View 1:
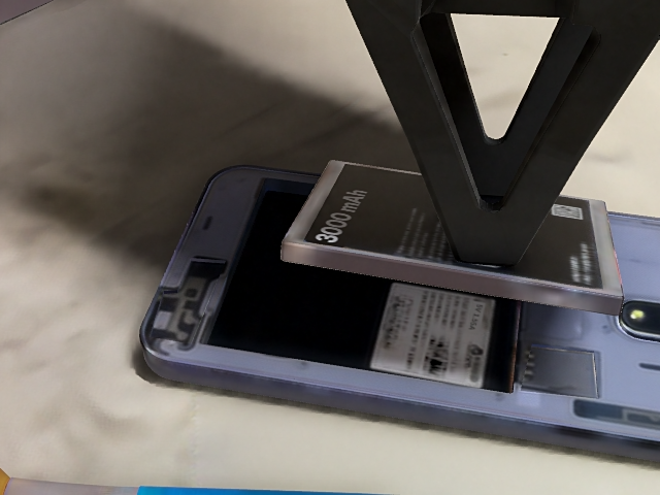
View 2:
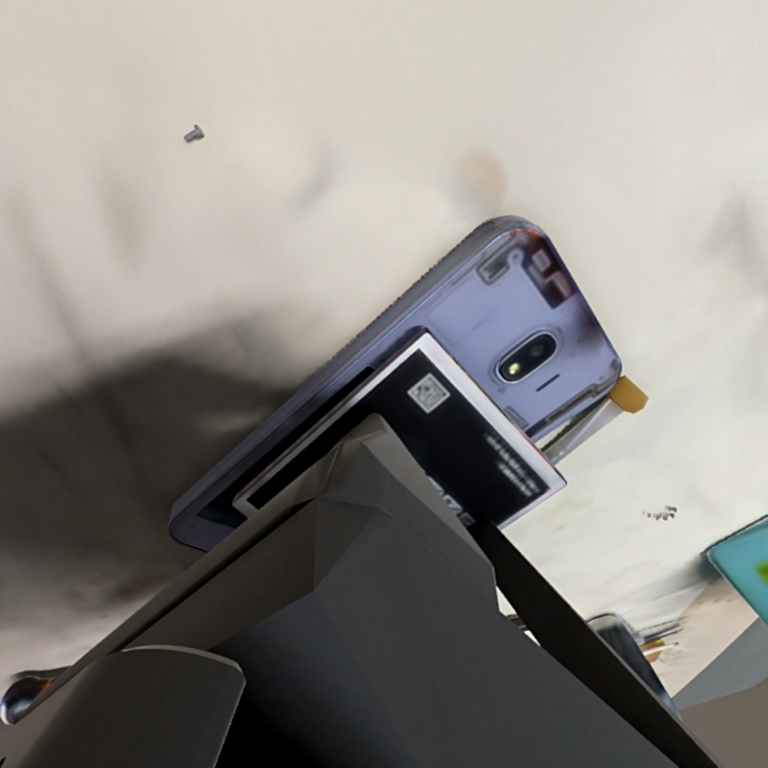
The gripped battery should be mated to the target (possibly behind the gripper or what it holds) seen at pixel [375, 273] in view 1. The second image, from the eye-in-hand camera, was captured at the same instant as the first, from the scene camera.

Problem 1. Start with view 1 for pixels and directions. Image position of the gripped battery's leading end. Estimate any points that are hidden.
[455, 236]
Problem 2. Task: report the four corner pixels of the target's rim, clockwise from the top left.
[265, 176], [532, 211], [514, 395], [198, 344]
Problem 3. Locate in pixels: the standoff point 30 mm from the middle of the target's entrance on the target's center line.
[378, 191]
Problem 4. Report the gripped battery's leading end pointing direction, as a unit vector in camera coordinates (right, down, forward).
[-0.09, 0.91, 0.41]
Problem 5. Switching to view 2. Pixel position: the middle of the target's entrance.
[349, 486]
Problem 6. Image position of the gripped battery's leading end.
[396, 485]
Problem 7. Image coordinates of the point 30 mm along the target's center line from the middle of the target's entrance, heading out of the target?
[362, 565]
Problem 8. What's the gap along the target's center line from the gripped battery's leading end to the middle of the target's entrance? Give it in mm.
15.1 mm
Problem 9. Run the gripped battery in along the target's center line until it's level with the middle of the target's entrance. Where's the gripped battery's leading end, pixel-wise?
[385, 449]
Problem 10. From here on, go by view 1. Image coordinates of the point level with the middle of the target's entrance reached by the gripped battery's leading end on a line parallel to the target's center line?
[450, 276]
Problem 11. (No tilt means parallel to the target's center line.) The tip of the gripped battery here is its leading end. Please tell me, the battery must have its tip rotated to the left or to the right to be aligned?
To the right.
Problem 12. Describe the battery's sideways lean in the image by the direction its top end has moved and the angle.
Right, 4°
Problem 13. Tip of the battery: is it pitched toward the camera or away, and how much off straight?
Toward, 21°
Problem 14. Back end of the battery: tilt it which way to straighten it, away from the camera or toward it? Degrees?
Toward the camera, 21°
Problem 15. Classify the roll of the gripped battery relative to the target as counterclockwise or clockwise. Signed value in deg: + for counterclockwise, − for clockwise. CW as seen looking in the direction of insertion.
+1
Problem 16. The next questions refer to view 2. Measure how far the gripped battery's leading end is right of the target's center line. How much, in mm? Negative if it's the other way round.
+15.0
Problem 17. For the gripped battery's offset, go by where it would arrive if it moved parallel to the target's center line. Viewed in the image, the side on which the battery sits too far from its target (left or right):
Right
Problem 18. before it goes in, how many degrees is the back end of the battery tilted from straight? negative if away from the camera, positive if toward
+19°
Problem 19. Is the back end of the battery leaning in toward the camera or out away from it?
toward
